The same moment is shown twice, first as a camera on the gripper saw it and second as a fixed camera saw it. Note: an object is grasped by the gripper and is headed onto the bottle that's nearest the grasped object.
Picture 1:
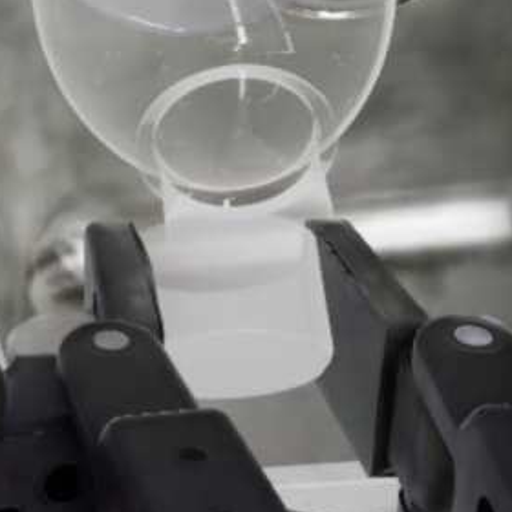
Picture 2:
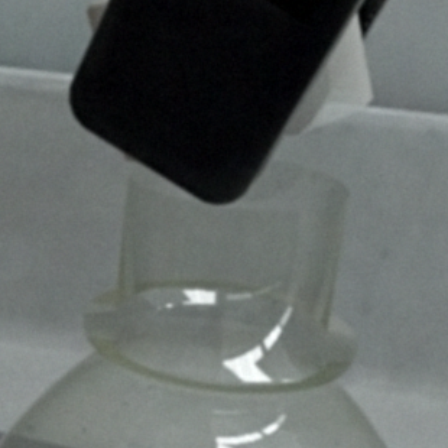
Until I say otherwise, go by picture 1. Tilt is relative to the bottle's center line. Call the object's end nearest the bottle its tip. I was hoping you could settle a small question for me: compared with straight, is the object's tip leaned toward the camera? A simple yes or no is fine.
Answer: Yes

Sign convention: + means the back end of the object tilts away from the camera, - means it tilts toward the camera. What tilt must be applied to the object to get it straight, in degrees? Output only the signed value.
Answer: -19

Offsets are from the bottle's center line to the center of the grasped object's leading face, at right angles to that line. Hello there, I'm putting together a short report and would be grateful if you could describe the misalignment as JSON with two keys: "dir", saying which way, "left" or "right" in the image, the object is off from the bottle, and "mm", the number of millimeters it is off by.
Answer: {"dir": "left", "mm": 5.3}

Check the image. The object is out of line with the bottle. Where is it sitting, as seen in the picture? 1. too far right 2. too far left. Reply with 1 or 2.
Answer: 2
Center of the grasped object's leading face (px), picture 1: (217, 254)
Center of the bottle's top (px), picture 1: (236, 151)
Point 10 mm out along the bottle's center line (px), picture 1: (243, 193)
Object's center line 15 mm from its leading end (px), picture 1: (227, 350)
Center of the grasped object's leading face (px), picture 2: (246, 125)
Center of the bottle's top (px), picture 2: (220, 321)
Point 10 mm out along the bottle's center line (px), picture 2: (230, 241)
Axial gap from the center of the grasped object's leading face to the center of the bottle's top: 22.7 mm
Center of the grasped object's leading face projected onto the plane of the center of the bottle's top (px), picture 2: (224, 306)
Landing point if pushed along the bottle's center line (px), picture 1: (204, 155)
